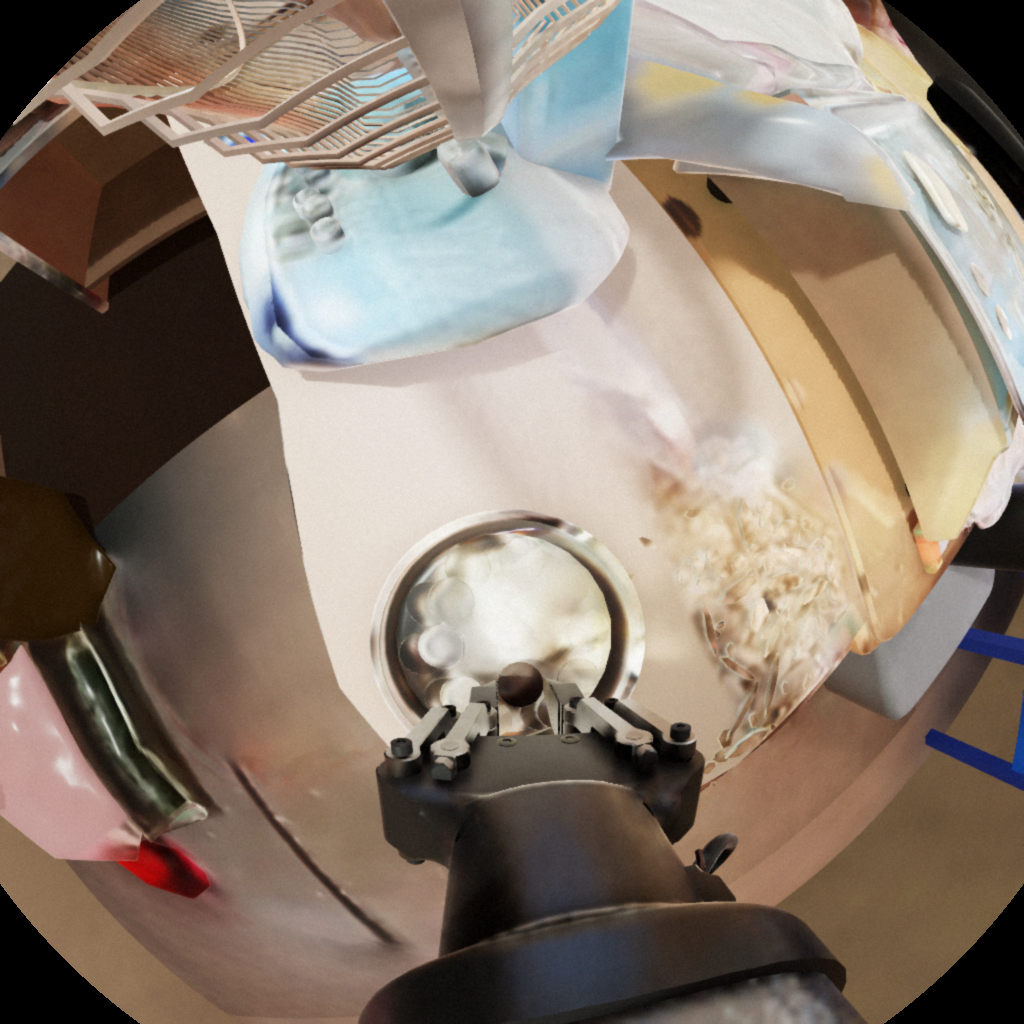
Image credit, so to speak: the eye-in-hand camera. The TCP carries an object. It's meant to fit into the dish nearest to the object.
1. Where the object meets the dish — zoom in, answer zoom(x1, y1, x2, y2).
zoom(320, 450, 770, 900)
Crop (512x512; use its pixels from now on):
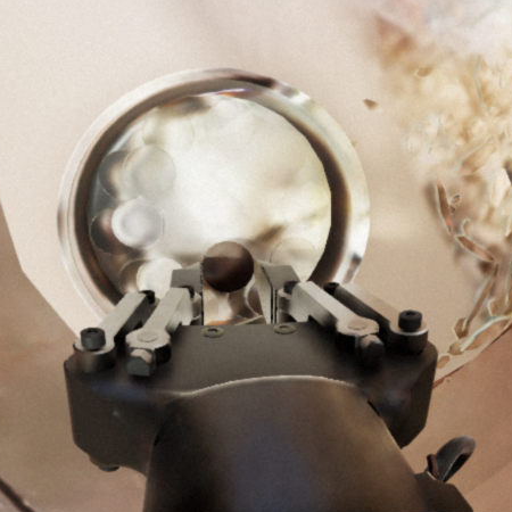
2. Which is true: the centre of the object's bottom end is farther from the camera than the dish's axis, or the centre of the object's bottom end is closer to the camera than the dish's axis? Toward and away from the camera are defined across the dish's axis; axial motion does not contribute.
farther
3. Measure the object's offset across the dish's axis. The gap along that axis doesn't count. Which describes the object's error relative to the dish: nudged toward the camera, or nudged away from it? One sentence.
It's nudged away from the camera.
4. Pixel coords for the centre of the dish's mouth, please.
[216, 229]
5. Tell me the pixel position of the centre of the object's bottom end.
[227, 266]
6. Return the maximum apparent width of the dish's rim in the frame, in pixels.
293
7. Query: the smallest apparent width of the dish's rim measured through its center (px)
275
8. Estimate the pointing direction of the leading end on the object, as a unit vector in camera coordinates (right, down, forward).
[-0.04, 0.19, 0.98]
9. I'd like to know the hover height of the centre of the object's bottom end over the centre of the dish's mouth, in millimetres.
3.5
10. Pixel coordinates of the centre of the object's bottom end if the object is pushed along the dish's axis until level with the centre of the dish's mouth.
[226, 264]
